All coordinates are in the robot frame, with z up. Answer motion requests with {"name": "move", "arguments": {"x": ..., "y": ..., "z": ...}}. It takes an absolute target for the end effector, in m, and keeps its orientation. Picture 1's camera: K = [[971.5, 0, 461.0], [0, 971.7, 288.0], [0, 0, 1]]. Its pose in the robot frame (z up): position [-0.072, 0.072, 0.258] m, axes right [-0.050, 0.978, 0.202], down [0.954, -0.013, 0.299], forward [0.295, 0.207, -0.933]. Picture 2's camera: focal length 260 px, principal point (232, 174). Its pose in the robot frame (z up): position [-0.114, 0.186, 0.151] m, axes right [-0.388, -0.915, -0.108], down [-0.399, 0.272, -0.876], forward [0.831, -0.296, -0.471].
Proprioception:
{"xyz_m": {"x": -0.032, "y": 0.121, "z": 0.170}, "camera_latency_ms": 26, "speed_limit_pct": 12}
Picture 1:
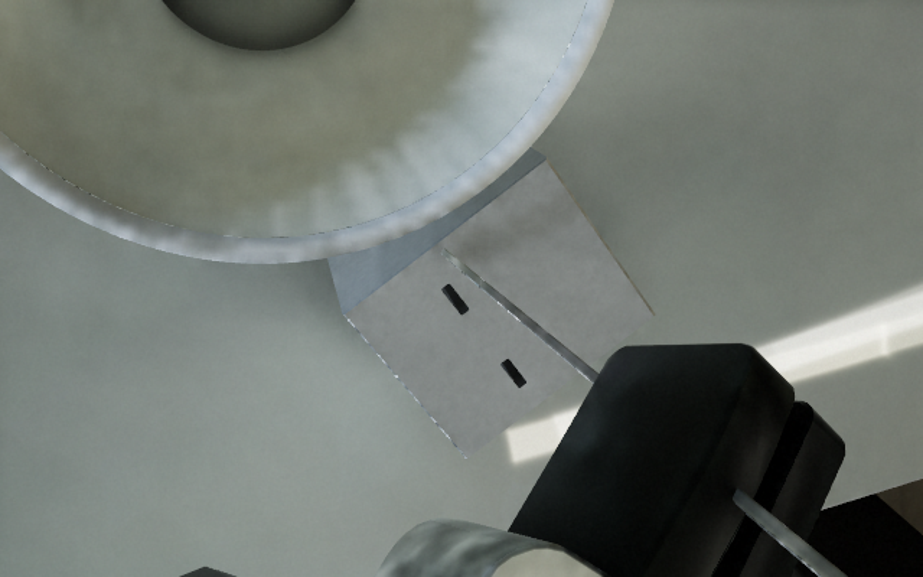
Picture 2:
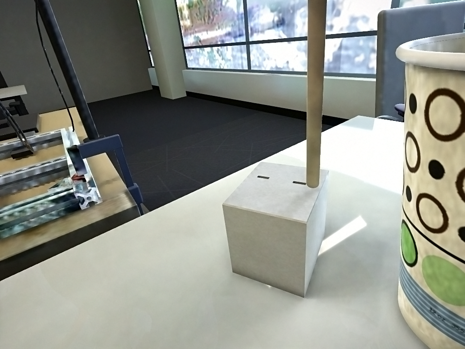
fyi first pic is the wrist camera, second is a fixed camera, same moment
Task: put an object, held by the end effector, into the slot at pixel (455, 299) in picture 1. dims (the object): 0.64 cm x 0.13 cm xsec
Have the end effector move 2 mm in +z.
{"name": "move", "arguments": {"x": -0.032, "y": 0.121, "z": 0.172}}
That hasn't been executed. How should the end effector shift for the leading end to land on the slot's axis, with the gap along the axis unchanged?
{"name": "move", "arguments": {"x": -0.023, "y": 0.123, "z": 0.170}}
